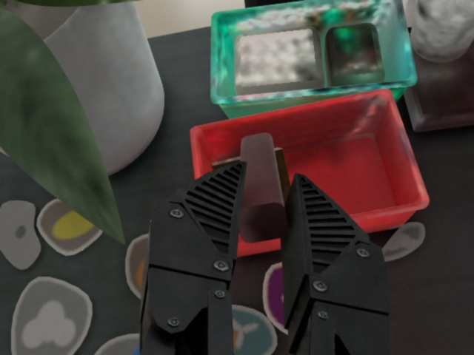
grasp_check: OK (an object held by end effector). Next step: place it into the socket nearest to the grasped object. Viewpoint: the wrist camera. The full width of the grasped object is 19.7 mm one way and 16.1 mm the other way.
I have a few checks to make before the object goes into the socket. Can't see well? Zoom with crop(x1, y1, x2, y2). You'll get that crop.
crop(160, 90, 330, 260)
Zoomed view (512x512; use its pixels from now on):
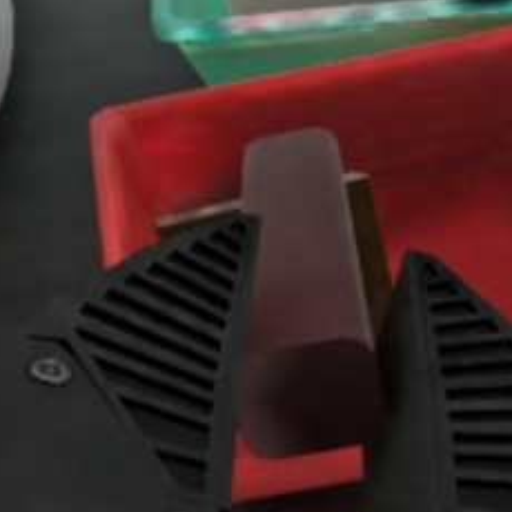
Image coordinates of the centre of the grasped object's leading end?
(294, 169)
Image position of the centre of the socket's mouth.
(310, 277)
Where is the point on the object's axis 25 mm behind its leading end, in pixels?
(296, 205)
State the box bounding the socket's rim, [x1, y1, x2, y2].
[252, 224, 366, 330]
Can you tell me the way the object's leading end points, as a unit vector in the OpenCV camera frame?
[0.03, -0.34, 0.94]
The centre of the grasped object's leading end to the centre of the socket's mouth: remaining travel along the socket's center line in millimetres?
Unclear from nearly end-on: about 0 to 16 mm. A side view would help.
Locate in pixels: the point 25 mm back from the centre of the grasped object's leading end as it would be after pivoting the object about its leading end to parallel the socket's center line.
(314, 173)
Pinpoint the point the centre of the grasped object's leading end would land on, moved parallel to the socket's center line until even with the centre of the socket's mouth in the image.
(290, 168)
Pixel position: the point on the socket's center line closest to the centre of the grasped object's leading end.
(313, 280)
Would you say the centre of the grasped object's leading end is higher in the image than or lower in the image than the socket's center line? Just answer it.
higher
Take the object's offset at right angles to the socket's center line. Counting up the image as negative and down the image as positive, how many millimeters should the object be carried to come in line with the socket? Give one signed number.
+23.5 mm
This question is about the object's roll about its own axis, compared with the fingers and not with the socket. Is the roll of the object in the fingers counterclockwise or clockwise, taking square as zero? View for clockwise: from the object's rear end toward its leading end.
counterclockwise
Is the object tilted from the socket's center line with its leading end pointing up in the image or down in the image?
up
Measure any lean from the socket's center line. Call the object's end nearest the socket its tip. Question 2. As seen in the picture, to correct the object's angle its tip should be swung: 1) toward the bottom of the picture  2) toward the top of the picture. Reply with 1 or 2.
1
